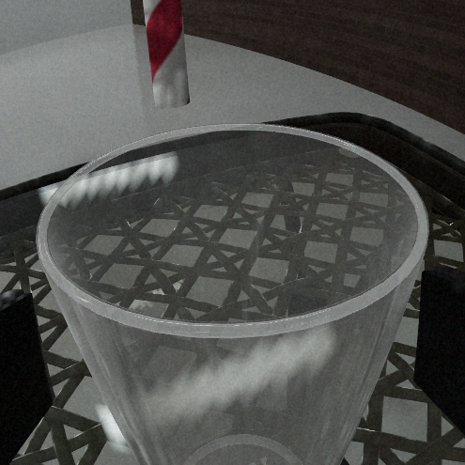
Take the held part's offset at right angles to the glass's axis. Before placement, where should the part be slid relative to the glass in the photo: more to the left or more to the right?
It should be slid more to the right.
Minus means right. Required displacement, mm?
-8.5 mm
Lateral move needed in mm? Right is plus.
8.5 mm
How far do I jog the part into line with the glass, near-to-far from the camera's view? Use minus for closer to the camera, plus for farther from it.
-24.1 mm
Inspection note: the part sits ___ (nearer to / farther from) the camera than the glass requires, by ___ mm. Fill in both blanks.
Farther from, 24.1 mm
